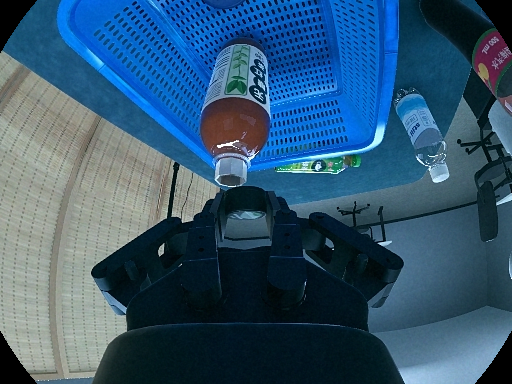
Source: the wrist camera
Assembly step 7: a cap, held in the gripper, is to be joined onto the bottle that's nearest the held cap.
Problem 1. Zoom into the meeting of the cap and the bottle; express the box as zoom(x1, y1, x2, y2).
zoom(200, 130, 310, 240)
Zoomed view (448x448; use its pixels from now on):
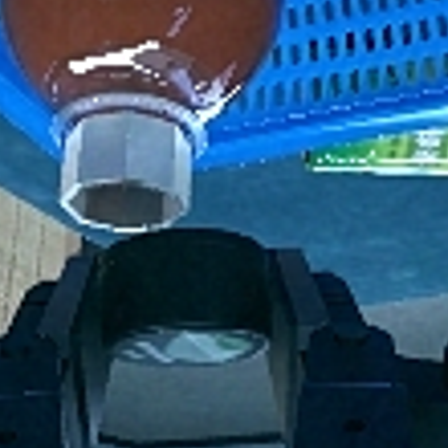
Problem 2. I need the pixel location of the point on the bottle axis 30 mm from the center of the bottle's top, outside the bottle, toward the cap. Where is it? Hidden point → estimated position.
[114, 356]
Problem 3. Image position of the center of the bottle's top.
[124, 206]
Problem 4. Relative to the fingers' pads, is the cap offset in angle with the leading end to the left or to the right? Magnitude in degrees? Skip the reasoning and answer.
left, 1 deg
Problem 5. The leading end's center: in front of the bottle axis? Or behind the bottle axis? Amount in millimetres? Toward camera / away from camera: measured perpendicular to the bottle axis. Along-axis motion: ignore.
in front, 6.7 mm
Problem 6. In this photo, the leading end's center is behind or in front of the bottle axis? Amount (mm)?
in front, 6.7 mm
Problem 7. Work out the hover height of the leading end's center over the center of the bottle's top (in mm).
12.9 mm
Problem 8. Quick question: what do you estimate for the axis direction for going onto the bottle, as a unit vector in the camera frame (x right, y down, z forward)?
[0.01, -0.93, 0.37]
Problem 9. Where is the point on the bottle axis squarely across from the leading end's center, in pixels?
[119, 268]
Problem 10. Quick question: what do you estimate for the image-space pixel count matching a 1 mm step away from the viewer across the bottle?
2.2
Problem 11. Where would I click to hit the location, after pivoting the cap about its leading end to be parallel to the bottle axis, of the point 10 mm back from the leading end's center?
[182, 311]
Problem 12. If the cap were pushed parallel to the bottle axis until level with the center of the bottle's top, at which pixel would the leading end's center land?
[186, 195]
